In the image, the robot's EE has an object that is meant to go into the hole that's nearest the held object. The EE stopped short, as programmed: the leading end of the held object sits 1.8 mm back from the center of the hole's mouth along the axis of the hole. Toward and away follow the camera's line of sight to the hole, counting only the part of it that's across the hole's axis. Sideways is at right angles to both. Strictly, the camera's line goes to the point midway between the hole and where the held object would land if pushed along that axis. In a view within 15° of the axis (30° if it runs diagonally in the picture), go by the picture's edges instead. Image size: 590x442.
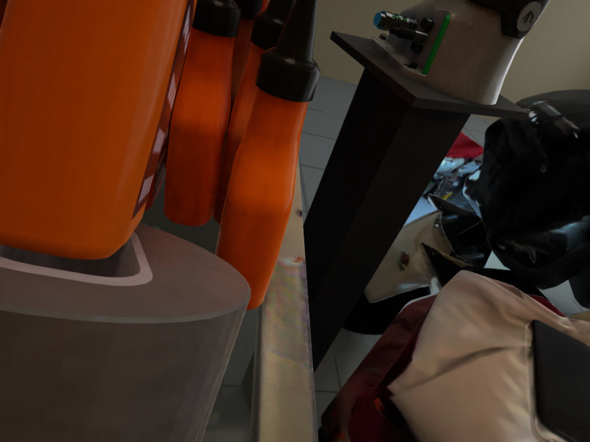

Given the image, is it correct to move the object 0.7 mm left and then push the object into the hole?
Not yet. That move goes the wrong way. Tilt the object's tail end 3 deg right, pivoting on its leading end. Roll it 11 deg counterclockwise, as seen from its tail end. Move the object 0.7 mm right. Then slide it straight in.

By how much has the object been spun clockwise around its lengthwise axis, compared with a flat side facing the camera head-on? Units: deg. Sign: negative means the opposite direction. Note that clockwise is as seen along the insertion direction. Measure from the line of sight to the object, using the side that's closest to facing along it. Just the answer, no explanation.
11

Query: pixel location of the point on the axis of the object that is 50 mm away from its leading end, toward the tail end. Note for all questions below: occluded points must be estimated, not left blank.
(116,40)

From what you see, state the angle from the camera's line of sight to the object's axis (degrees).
77 deg

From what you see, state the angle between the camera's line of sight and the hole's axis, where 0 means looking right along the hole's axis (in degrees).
76 deg

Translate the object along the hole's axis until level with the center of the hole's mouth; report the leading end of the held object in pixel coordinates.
(68,235)

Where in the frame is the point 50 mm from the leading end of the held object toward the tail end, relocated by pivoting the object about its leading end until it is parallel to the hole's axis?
(127,46)

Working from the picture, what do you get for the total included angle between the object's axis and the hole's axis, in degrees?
3 deg
